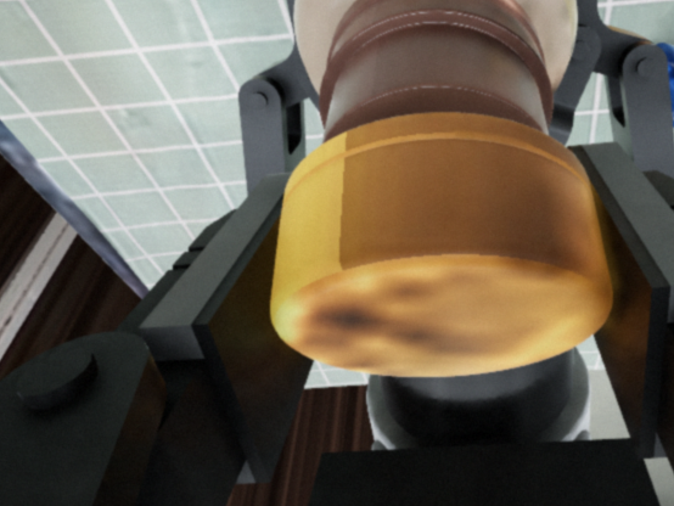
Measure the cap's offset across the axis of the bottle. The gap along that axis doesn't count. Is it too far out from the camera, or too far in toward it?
Too far in toward the camera, 2 mm.
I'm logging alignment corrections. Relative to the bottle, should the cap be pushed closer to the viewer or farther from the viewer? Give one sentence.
It should be pushed farther from the viewer.
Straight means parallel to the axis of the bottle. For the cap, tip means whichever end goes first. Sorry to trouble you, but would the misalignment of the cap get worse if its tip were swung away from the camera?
No
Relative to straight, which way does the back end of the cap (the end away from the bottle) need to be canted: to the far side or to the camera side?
Camera side
